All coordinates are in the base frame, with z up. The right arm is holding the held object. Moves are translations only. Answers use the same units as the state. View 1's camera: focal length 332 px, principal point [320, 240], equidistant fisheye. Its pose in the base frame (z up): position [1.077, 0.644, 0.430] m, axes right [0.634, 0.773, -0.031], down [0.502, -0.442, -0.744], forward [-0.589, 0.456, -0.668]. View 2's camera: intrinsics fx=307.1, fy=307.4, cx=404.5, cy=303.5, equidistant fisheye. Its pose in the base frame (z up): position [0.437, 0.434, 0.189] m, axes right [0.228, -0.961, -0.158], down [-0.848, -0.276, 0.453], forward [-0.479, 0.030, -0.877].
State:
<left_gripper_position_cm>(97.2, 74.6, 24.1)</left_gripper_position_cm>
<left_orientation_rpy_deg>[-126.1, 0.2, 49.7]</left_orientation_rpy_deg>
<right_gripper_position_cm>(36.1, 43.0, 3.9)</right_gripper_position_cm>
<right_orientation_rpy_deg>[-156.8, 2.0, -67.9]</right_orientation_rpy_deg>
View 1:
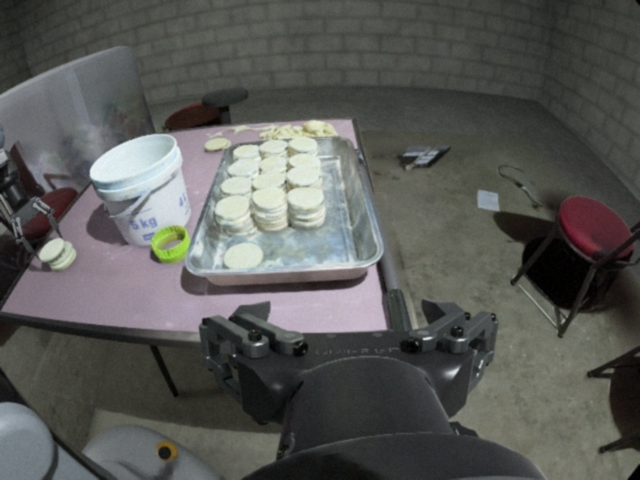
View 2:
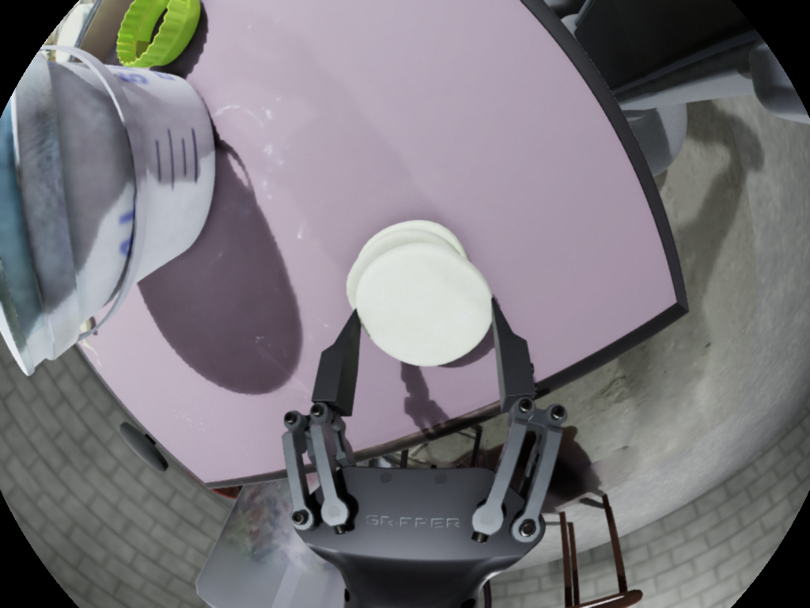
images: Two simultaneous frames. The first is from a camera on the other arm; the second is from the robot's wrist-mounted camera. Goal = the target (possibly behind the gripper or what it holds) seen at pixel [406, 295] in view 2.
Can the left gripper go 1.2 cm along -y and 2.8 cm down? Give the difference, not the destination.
(0.0, -1.2, -2.8)
